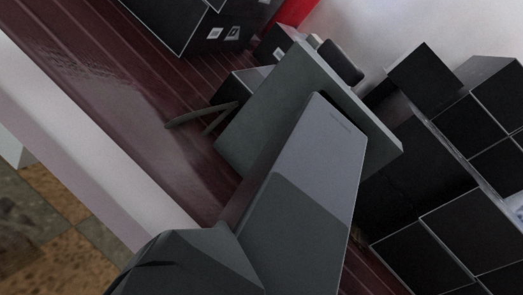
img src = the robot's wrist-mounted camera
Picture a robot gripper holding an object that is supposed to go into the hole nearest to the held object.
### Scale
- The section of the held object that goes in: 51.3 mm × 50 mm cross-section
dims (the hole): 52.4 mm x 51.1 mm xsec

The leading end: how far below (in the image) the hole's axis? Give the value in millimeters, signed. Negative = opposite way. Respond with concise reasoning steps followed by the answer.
Leading end at x=320, y=131, hole at x=322, y=133
Gap along the axis ≈ 14.8 mm
Pushed straight in, it lands at x=324, y=126
Its miss has a component of 7.4 px toward the top of the picture
Scale that way ≈ 1.19 px/mm
Offset = 7.4 / 1.19 = 6.2 mm
=> -6.2
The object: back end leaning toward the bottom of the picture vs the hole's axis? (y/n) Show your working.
Leading end at x=320, y=131
50 mm back along its center line: x=298, y=181
If it were straight, that would be at x=299, y=155
The difference has a component of 28.3 px toward the bottom of the picture
At about 1.56 px/mm, that's 28.3 / 1.56 = 18.1 mm
Its back end leans asin(18.1 / 50) = 21° that way, so its leading end points toward the top of the picture
=> Yes
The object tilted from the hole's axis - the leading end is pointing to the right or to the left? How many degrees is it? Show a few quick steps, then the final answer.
Leading end at x=320, y=131
50 mm back along its center line: x=298, y=181
If it were straight, that would be at x=299, y=155
The difference has a component of 2.7 px to the left
At about 1.65 px/mm, that's 2.7 / 1.65 = 1.6 mm
Its back end leans asin(1.6 / 50) = 2° that way, so its leading end points to the right
=> 2° right
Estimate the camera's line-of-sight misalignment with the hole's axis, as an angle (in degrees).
21
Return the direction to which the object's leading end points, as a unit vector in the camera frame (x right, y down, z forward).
[0.33, -0.63, 0.70]
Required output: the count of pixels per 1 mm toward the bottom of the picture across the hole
1.2
